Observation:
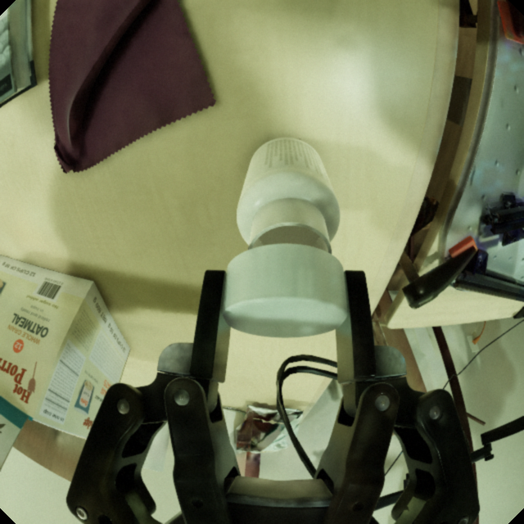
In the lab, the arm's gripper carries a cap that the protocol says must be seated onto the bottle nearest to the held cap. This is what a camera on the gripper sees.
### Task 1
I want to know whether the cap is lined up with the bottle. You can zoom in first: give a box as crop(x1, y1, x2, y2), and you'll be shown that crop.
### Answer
crop(180, 170, 370, 360)
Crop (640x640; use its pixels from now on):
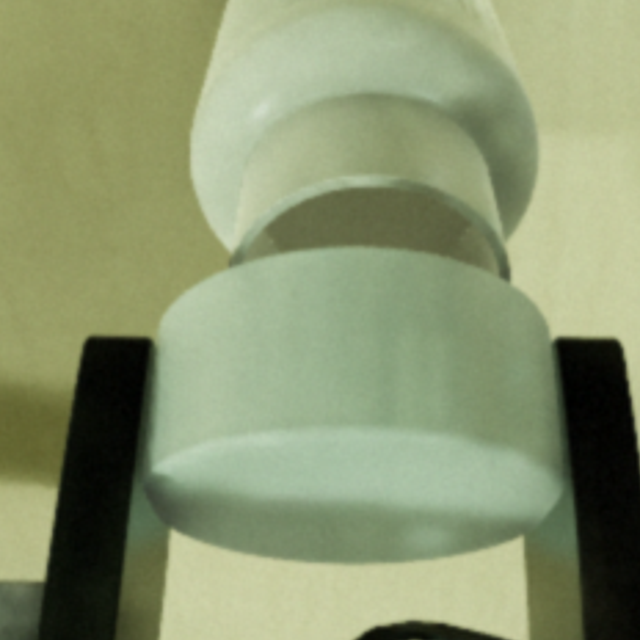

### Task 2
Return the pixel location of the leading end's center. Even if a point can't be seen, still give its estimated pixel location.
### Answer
(353, 359)

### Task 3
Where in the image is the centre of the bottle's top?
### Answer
(369, 294)

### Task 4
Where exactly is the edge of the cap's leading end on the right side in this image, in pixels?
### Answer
(547, 356)

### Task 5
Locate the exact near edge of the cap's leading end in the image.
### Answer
(348, 244)

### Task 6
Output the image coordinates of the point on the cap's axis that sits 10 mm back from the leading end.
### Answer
(353, 441)

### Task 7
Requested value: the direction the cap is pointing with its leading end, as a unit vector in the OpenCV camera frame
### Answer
[0.05, -0.86, 0.52]

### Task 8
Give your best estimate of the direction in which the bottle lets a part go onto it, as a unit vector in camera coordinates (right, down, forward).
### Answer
[0.06, -0.69, 0.72]

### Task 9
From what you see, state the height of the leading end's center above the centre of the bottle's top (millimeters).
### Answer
9.2 mm

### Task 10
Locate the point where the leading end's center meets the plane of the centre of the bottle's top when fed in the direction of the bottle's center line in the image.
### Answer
(353, 303)

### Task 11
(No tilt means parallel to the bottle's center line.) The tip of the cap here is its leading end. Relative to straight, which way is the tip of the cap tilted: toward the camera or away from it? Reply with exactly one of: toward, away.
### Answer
toward

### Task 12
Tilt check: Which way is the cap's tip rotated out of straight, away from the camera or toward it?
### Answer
The tip is rotated 15° toward the camera.

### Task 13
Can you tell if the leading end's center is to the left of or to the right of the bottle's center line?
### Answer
left

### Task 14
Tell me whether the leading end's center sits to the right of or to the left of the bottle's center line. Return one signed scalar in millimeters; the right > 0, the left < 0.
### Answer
-2.0

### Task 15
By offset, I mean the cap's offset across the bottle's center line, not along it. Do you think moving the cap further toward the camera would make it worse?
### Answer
No

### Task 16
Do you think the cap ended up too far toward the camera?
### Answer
No
